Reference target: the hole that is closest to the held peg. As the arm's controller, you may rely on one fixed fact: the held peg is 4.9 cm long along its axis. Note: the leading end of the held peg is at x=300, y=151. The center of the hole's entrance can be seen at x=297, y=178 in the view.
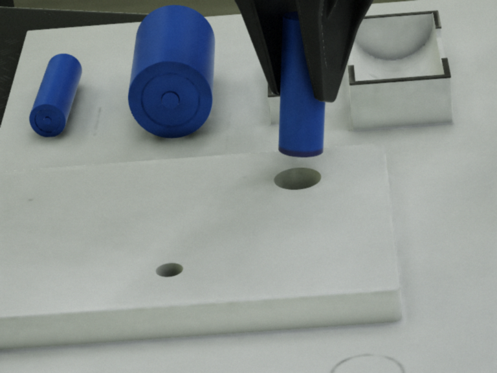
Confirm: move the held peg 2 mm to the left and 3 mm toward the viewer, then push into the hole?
Not yet. Swing the held peg's tail end 7° to the left and 11° toward the viewer, pivoting on its lower end. Then make that move, and slide it straight in.
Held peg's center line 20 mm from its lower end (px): x=303, y=97
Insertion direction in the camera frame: [0.09, 0.88, 0.46]
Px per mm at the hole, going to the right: 2.8
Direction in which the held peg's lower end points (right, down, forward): [-0.03, 0.96, 0.28]
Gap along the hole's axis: 9 mm
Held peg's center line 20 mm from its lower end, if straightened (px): x=296, y=101
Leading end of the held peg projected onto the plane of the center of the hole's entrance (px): x=302, y=174
